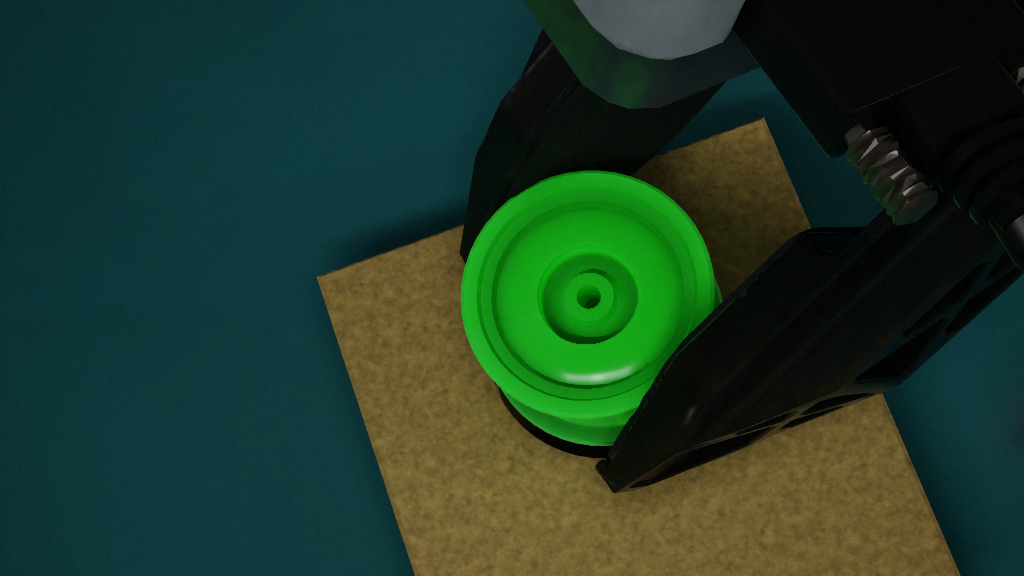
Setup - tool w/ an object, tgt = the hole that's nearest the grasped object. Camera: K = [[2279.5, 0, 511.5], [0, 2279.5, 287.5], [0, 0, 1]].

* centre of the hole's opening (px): (607, 343)
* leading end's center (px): (605, 328)
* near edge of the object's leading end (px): (630, 443)
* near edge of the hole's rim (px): (631, 456)
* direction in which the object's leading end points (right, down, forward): [0.16, 0.25, 0.95]
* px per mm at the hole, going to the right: 6.9
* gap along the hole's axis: 7.5 mm
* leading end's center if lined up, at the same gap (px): (603, 325)
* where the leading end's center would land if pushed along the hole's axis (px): (608, 346)
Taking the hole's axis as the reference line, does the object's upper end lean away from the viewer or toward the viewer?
toward
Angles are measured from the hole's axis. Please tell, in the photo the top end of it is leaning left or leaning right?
left
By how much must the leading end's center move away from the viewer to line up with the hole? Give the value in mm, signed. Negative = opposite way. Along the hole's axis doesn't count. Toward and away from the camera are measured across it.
0.5
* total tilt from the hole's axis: 7 deg
